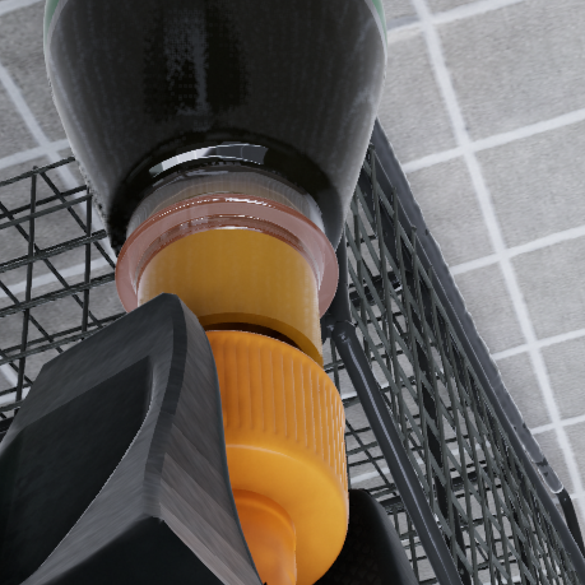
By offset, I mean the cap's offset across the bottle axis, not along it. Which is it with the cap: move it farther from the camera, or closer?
Move it farther from the camera, 2.3 mm.
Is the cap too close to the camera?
Yes.
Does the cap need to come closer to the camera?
No.
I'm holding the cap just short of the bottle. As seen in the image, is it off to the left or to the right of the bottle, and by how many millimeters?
To the left, 1.6 mm
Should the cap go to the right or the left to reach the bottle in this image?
The right
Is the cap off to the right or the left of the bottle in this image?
The left
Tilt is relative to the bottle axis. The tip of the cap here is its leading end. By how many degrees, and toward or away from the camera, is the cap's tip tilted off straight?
9 degrees, away from the camera.
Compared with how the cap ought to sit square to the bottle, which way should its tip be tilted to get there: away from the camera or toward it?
Toward it
